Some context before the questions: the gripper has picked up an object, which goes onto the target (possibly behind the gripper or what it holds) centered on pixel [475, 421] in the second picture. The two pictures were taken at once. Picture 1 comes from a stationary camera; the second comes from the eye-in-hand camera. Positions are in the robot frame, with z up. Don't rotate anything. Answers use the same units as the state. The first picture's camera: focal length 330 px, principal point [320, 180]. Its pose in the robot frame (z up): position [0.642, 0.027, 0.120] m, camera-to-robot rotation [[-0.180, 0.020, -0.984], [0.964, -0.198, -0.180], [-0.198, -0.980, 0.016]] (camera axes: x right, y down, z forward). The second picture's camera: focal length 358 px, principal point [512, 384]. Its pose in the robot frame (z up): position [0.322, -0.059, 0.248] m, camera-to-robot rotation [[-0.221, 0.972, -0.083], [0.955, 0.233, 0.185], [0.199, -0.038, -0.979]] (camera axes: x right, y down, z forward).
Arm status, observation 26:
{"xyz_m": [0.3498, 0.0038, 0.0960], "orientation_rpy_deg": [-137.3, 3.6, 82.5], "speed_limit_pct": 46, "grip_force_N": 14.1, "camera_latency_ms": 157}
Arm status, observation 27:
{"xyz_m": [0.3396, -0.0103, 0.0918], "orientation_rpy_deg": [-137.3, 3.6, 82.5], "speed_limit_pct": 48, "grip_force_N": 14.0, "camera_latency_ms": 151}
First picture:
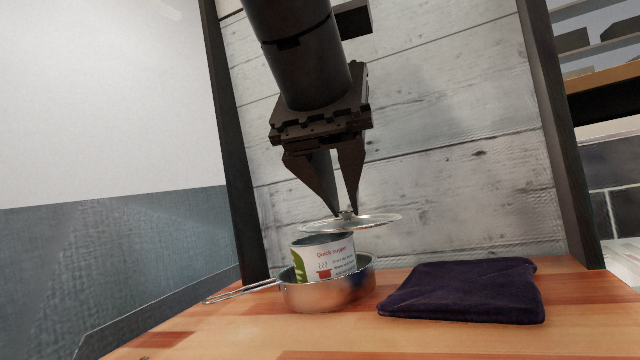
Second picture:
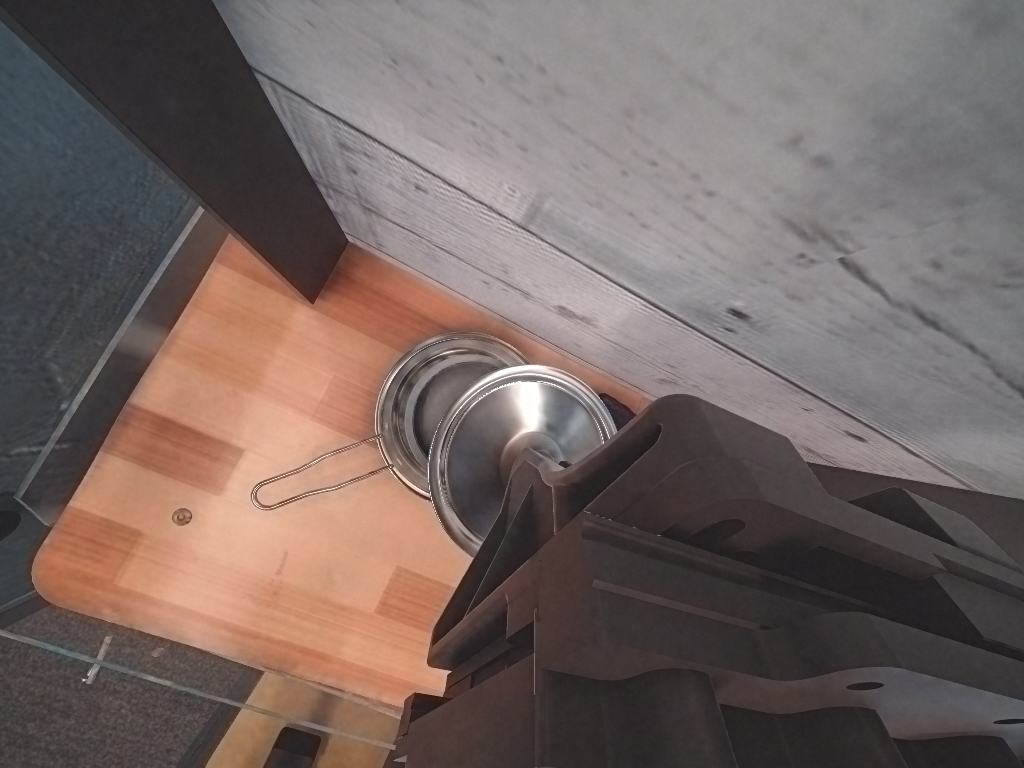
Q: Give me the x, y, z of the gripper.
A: [0.3396, -0.0103, 0.0918]
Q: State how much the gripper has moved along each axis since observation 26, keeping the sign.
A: [-0.0102, -0.0141, -0.0042]
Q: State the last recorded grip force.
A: 14.0 N
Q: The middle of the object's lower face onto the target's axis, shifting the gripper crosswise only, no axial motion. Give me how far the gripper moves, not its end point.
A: [-0.0138, -0.0292, 0.0000]
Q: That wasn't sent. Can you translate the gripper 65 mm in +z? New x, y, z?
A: [0.3396, -0.0103, 0.1568]
